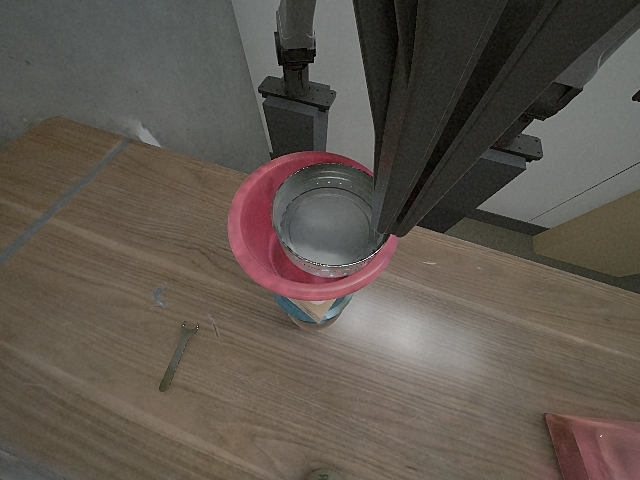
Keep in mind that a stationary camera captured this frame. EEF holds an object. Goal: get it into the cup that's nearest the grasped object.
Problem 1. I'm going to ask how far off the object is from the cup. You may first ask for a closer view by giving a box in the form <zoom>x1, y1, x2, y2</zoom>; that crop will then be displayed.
<zoom>240, 110, 550, 420</zoom>
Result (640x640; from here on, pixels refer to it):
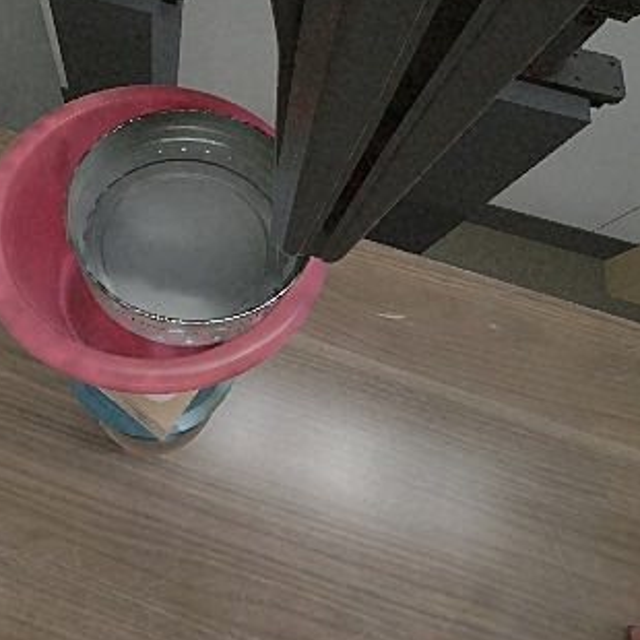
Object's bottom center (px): (184, 247)
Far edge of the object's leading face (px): (188, 165)
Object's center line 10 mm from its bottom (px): (188, 217)
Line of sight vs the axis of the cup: 33°
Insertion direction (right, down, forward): [-0.03, 0.42, 0.91]
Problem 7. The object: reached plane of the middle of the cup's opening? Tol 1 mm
No
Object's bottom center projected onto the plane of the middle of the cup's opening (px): (183, 257)
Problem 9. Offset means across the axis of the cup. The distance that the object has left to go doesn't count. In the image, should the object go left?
Yes
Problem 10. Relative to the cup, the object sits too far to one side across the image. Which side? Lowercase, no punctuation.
right
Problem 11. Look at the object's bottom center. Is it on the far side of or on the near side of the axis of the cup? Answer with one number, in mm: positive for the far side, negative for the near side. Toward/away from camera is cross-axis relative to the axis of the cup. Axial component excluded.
-10.4
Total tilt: 0°
